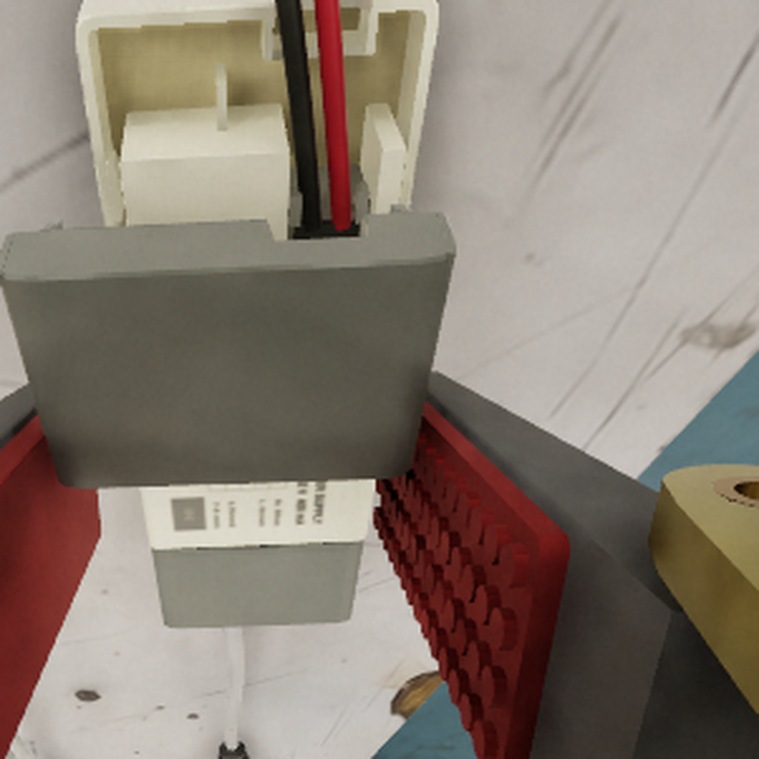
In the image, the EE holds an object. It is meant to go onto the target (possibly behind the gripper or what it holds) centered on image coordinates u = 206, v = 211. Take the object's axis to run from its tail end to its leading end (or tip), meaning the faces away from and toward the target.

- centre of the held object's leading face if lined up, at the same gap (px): (207, 280)

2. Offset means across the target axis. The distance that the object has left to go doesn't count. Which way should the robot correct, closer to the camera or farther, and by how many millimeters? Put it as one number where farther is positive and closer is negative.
-3 mm

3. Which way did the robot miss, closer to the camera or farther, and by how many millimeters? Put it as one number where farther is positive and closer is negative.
+3 mm
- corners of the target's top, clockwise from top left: (116, 160), (289, 148), (287, 257), (131, 266)
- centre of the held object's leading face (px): (228, 306)

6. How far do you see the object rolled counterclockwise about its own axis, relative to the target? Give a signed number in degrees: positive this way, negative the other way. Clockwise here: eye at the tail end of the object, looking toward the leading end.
0

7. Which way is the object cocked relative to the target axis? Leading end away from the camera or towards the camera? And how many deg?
0°
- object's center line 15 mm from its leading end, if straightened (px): (231, 390)
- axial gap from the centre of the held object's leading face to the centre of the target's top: 16 mm
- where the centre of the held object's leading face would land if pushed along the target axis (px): (224, 236)

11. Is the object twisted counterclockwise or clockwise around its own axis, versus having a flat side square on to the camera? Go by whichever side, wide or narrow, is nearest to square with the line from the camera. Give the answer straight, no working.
counterclockwise

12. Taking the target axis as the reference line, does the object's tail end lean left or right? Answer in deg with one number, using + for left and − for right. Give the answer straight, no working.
1
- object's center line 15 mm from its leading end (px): (228, 389)
